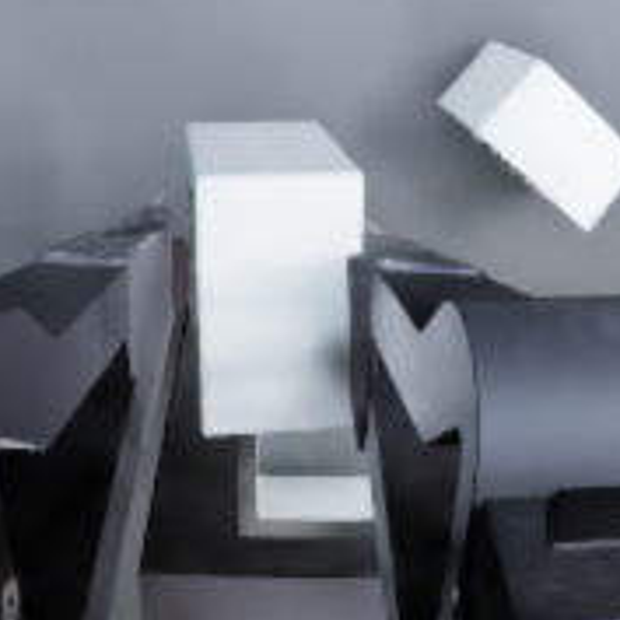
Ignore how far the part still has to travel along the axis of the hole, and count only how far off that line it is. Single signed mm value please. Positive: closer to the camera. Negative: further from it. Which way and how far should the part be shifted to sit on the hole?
-2.4

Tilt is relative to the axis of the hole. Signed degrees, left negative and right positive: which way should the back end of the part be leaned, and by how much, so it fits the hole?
+1.6°

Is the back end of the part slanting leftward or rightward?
It slants leftward.

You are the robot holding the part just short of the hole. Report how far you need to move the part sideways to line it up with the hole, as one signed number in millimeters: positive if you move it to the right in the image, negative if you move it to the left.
+10.4 mm

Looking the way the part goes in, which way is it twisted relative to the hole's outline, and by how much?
Counterclockwise, 6.7°

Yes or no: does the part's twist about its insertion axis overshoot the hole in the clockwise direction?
No
